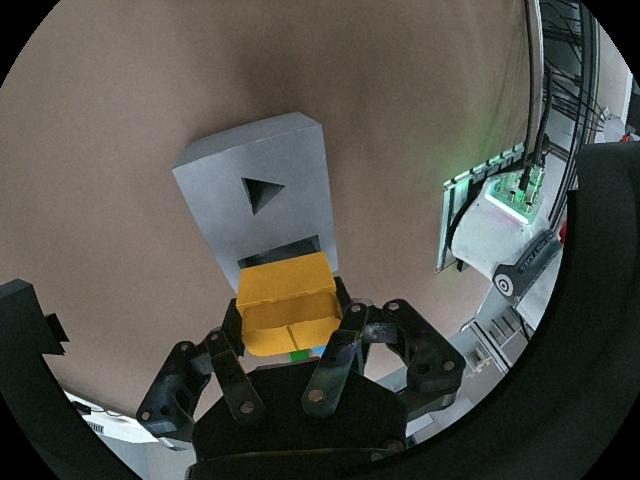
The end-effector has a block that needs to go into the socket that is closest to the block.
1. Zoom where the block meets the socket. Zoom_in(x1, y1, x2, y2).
zoom_in(210, 200, 390, 380)
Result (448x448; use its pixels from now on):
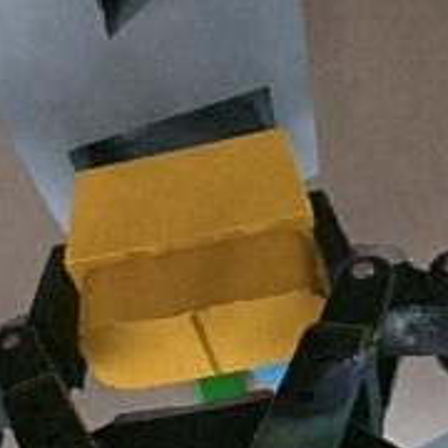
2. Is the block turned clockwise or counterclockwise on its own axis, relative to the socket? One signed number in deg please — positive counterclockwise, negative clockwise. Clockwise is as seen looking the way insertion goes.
0
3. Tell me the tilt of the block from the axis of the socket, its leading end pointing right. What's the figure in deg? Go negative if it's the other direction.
+9
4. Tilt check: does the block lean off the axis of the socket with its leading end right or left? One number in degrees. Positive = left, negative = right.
-9
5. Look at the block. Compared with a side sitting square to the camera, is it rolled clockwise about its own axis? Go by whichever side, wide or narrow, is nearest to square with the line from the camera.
no
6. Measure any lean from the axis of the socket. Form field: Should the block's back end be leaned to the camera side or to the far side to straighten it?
The back end should be leaned 9° to the far side.
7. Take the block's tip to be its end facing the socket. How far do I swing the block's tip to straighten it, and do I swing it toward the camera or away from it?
9°, toward the camera
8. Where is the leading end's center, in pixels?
x=191, y=190
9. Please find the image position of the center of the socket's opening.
x=180, y=156
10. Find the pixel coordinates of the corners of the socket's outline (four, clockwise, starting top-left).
x=65, y=151, x=269, y=85, x=281, y=159, x=101, y=220
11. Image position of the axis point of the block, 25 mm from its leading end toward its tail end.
x=196, y=250
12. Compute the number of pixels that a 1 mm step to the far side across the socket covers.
2.2
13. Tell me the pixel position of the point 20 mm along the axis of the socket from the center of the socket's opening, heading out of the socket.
x=195, y=201
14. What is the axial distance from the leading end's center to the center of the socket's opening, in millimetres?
15.8
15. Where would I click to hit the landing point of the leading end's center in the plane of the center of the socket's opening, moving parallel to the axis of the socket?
x=179, y=155
